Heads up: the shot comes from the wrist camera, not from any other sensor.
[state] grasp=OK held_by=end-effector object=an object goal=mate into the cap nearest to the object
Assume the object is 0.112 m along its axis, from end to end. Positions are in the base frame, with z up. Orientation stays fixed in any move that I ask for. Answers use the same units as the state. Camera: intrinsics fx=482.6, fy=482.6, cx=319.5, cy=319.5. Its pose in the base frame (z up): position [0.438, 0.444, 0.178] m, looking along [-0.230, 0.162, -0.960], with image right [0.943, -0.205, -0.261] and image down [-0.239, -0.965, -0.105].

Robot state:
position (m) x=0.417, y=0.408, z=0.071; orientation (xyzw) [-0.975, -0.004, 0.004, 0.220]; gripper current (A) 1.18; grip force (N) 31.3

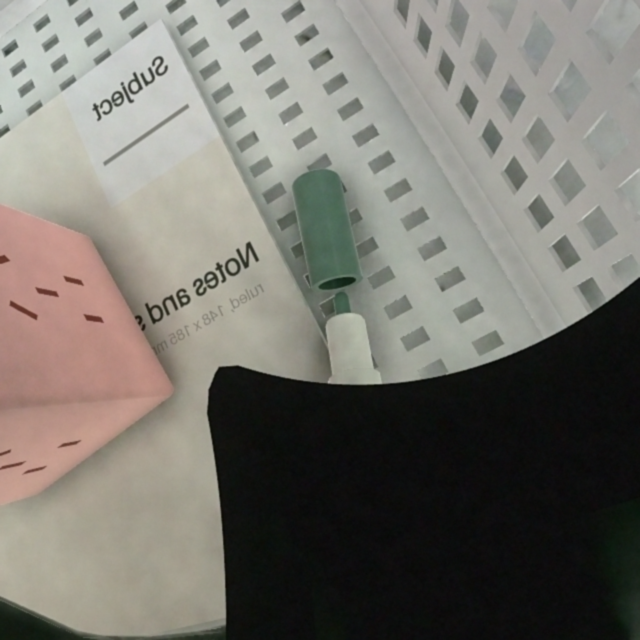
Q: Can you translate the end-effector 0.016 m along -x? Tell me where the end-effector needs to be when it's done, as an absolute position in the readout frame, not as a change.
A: x=0.401, y=0.408, z=0.071
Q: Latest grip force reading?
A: 31.3 N
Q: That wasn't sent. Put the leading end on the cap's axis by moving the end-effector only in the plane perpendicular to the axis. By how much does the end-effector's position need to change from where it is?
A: x=-0.001, y=0.000, z=-0.002
